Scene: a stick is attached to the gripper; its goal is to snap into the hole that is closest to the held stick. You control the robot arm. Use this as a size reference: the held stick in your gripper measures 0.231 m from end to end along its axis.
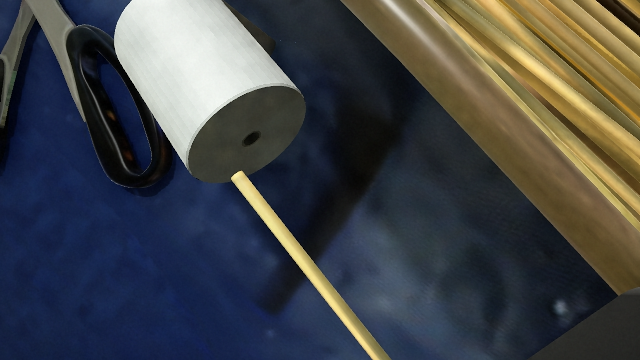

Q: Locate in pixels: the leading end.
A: (236, 174)
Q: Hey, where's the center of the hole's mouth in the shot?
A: (251, 138)
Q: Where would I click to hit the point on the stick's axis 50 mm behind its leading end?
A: (351, 317)
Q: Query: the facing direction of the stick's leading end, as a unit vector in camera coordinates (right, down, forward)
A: [-0.64, -0.77, 0.07]
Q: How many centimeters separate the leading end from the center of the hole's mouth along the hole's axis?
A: 0.9 cm
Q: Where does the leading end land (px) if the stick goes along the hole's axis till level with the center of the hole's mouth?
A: (221, 152)
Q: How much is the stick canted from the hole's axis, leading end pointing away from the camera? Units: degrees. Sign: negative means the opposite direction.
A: -15
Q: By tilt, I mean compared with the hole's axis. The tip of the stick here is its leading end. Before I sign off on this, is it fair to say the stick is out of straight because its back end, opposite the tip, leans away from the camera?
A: Yes
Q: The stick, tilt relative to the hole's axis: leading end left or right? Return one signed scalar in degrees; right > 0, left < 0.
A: -3
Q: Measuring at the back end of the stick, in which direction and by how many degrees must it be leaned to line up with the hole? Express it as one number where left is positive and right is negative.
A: +3°
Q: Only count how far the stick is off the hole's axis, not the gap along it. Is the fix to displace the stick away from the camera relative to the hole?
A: Yes
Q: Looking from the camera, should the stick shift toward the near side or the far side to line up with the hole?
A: Far side
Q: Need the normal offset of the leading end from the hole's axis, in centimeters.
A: 1.0 cm
